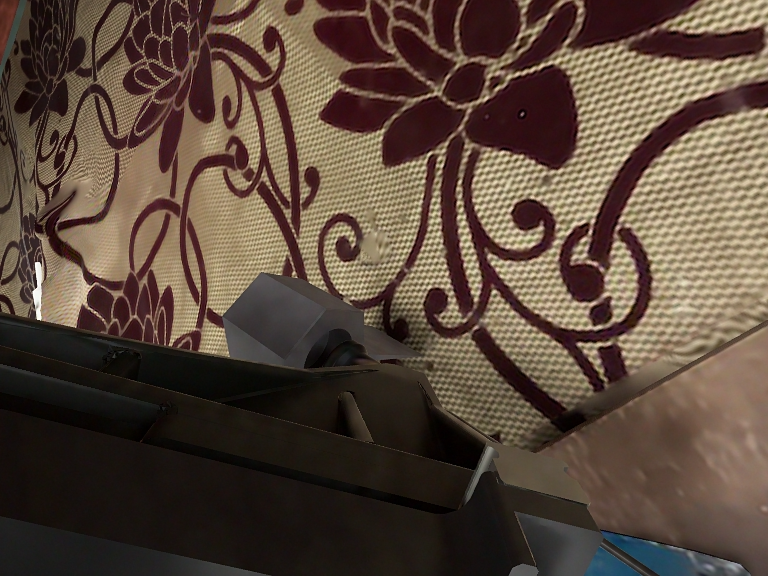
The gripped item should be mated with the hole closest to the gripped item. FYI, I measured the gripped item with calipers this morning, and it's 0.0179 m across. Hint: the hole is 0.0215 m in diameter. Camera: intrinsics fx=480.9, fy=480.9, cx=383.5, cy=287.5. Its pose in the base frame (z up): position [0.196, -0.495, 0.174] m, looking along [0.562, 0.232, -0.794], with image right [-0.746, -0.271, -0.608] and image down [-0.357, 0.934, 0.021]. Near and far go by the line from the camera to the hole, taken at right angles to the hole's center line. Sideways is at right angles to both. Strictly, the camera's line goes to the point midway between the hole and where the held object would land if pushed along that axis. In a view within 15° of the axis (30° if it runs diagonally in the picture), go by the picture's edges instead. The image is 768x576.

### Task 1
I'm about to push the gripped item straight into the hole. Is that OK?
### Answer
No. Swing the gripped item's tail end 4° closer to the camera, pivoting on its leading end. Then slide it straight in.
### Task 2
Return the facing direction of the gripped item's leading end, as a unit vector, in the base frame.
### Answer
[1.00, -0.05, 0.05]
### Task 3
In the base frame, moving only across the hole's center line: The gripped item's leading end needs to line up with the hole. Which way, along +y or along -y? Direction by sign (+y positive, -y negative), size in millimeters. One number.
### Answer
0.5
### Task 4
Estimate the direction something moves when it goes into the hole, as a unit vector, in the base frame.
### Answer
[1.00, 0.00, 0.00]
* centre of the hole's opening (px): [328, 358]
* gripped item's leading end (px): [339, 363]
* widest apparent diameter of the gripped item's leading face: 56 px
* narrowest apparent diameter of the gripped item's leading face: 28 px
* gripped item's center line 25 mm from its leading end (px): [399, 404]
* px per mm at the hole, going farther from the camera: 1.8
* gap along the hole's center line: 4.7 mm
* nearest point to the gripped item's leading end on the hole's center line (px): [338, 365]
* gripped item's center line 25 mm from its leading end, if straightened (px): [398, 401]
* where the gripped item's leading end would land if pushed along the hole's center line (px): [329, 357]
